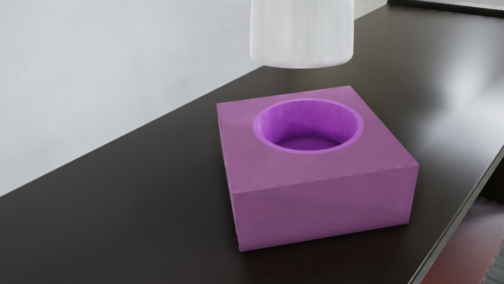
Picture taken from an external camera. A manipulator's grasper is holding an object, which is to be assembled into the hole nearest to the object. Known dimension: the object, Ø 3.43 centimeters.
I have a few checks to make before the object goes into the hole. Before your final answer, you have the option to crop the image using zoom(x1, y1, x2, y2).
zoom(160, 0, 390, 230)
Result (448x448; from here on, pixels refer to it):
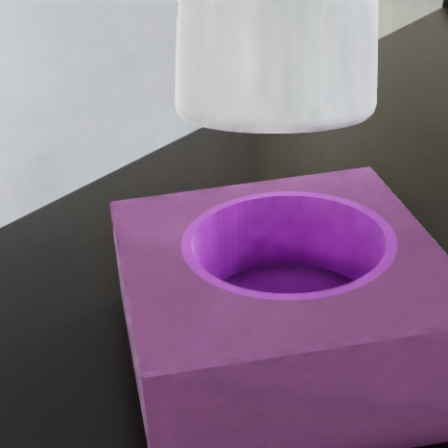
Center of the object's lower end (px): (274, 116)
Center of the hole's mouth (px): (287, 239)
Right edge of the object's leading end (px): (373, 116)
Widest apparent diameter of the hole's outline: 195 px
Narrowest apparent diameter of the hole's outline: 97 px
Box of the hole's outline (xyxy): [191, 195, 385, 293]
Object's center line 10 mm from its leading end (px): (275, 57)
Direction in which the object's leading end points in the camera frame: [0.02, 0.93, 0.36]
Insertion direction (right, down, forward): [0.07, 0.84, 0.54]
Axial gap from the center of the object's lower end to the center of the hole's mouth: 0.0216 m
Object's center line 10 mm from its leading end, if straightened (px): (273, 60)
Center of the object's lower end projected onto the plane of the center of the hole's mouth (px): (274, 225)
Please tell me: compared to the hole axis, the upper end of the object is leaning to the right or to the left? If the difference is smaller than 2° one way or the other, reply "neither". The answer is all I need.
neither
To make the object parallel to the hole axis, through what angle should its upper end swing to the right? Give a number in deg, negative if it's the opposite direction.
-1
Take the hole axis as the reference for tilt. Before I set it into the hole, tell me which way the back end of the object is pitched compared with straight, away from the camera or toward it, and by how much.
Away from the camera by 11°
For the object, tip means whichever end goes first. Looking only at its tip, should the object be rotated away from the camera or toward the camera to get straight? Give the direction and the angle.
Away from the camera, 11°
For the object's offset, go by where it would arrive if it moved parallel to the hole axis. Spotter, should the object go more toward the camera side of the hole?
Yes
